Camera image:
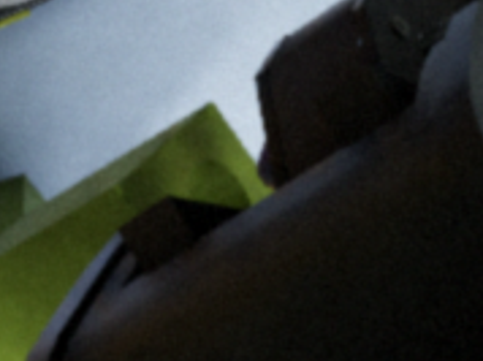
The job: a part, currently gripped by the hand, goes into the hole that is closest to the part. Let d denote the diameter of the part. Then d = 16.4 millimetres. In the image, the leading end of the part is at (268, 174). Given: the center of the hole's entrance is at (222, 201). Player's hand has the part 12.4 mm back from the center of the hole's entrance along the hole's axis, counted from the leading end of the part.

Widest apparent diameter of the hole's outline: 96 px
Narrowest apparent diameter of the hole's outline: 54 px
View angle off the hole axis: 61°
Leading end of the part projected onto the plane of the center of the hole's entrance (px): (222, 202)

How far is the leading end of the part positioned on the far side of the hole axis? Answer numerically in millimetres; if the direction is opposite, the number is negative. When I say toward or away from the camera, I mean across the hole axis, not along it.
-0.3

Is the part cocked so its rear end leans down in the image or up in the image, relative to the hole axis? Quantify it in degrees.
3° up

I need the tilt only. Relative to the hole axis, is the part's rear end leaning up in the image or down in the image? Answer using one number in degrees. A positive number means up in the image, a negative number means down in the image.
3

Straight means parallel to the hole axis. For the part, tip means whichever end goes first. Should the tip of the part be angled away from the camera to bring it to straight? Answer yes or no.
no

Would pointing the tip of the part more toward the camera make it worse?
No
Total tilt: 5°
